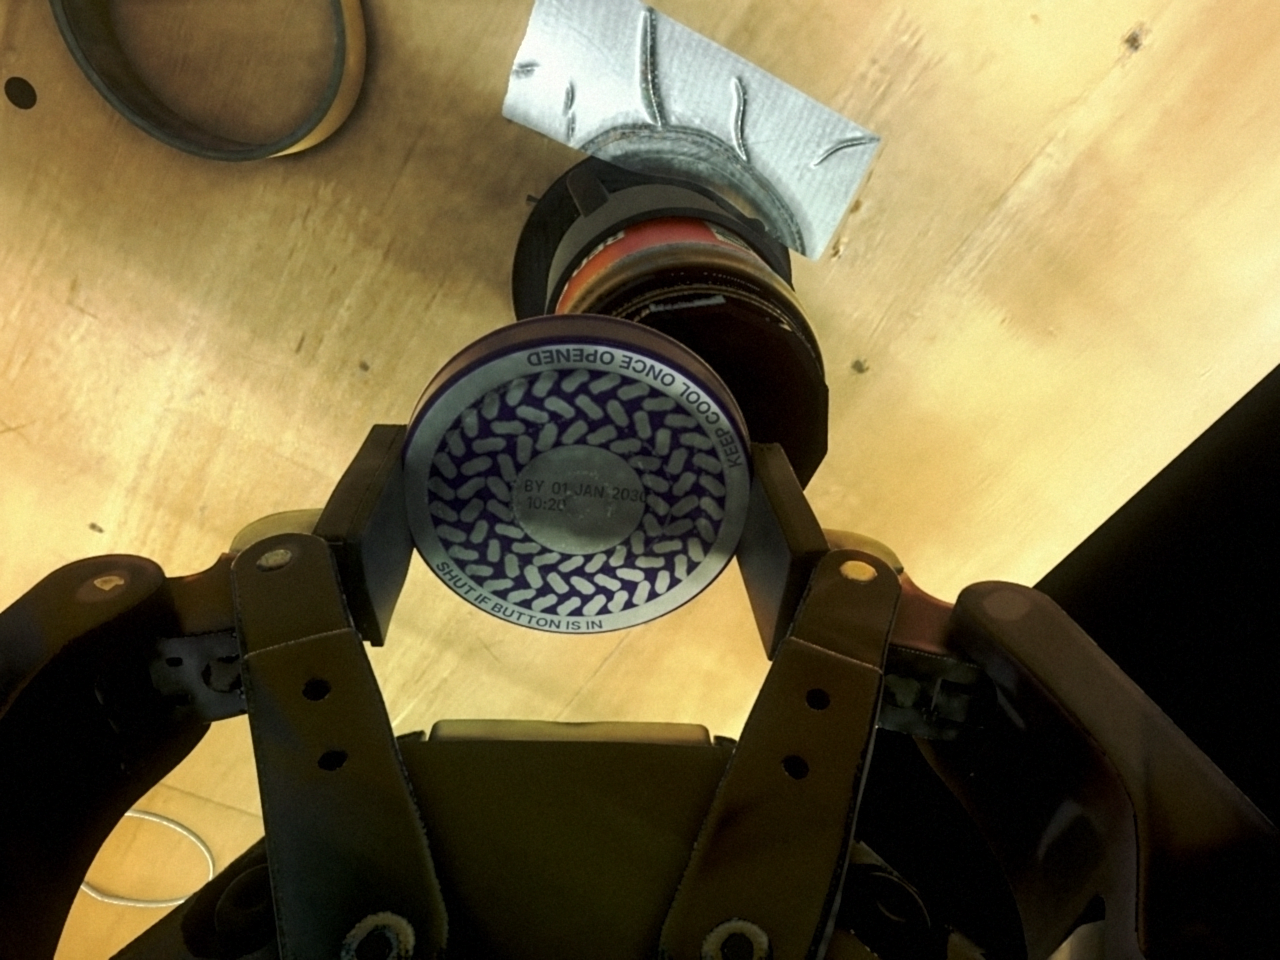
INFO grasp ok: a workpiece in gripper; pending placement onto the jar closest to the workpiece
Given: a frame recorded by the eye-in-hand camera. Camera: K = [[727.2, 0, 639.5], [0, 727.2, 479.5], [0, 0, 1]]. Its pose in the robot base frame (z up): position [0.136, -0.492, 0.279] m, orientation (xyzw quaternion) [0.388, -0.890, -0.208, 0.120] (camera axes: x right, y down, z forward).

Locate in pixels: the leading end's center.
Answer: [579, 478]
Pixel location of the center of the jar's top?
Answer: [698, 436]
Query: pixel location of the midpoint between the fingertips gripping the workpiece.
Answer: [580, 464]
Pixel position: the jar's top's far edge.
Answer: [707, 549]
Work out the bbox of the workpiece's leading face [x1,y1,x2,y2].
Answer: [404, 312, 750, 606]
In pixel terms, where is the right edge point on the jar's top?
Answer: [832, 419]
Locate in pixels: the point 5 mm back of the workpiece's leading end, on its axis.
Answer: [579, 492]
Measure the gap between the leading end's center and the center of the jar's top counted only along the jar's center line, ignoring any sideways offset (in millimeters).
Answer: 20.8
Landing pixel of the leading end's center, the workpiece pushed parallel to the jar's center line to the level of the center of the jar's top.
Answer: [581, 433]
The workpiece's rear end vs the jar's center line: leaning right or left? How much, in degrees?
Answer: 1 degree left
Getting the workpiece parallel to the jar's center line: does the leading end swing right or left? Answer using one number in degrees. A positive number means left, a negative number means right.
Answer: 1
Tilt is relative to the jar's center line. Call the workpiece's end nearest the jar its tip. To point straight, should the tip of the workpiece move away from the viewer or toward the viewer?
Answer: away
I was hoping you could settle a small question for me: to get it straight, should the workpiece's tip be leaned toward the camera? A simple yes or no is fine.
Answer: No
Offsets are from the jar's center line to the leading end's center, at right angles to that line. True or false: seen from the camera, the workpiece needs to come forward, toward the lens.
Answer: False
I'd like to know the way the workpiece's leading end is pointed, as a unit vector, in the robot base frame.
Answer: [0.06, -0.06, -1.00]
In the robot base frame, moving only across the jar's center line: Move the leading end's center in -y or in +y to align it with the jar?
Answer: -y
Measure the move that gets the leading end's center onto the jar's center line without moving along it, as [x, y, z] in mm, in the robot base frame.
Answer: [-18.0, -18.0, 0.0]
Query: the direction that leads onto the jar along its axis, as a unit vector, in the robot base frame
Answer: [0.00, 0.00, -1.00]
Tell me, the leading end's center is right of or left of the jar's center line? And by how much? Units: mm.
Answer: 25.1 mm left
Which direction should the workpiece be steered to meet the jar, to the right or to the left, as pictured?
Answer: It should be steered to the right.
